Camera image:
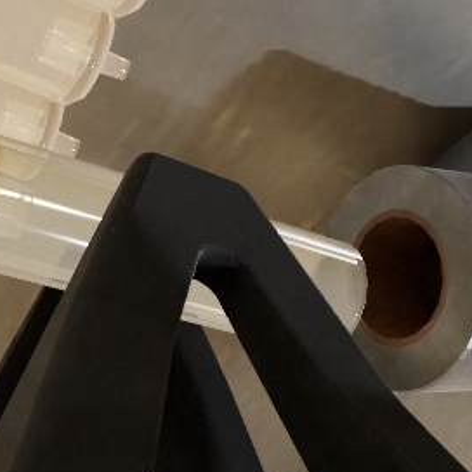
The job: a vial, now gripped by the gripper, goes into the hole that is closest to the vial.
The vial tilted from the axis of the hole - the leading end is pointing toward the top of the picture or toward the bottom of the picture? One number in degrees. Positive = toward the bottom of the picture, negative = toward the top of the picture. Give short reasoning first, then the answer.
Leading end at [333, 299]
30 mm back along its center line: [124, 240]
If it were straight, that would be at [140, 293]
The difference has a component of 52.6 px toward the top of the picture
At about 8.93 px/mm, that's 52.6 / 8.93 = 5.9 mm
Its back end leans asin(5.9 / 30) = 11° that way, so its leading end points toward the bottom of the picture
Final answer: 11

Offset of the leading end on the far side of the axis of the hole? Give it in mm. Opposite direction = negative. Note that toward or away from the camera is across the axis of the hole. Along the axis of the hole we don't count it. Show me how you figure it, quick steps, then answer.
Leading end at [333, 299], hole at [395, 277]
Gap along the axis ≈ 3.3 mm
Pushed straight in, it lands at [352, 299]
Its miss has a component of 42.7 px further from the camera
Scale that way ≈ 5.82 px/mm
Offset = 42.7 / 5.82 = 7.3 mm
Final answer: 7.3

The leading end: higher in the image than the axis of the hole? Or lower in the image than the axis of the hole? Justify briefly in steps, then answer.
Leading end at [333, 299], hole at [395, 277]
Gap along the axis ≈ 3.3 mm
Pushed straight in, it lands at [352, 299]
Its miss has a component of 23.9 px toward the bottom of the picture
Scale that way ≈ 8.0 px/mm
Offset = 23.9 / 8.0 = 3.0 mm
Final answer: Lower

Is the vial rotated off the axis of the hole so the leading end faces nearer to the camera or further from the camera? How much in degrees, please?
10° nearer

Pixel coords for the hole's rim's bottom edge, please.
[393, 339]

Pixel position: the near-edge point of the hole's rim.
[442, 279]

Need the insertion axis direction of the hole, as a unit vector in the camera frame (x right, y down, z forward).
[0.75, 0.09, 0.65]
